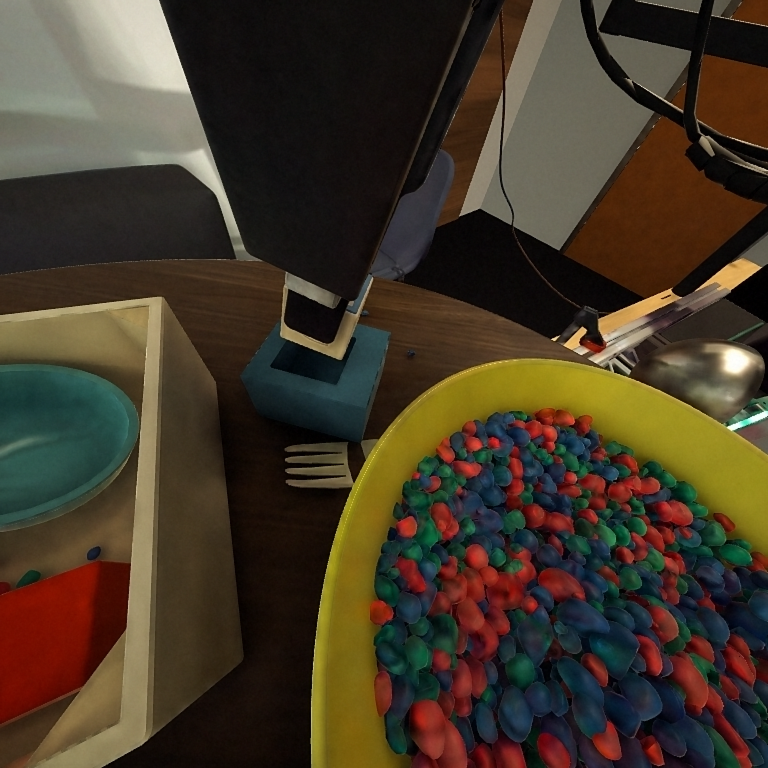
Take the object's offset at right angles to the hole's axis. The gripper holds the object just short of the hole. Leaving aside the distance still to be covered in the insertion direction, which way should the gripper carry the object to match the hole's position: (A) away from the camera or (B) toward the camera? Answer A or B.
B
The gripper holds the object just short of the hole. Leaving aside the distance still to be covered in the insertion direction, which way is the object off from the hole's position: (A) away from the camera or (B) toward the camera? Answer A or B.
A
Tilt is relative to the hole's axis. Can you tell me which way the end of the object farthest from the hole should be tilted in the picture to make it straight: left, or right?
Left
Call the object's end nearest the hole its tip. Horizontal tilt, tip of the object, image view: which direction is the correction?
Right
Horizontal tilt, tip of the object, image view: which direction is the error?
Left
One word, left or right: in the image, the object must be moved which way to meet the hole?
left
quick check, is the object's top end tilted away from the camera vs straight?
no
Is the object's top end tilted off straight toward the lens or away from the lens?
Toward the lens, 4 degrees.
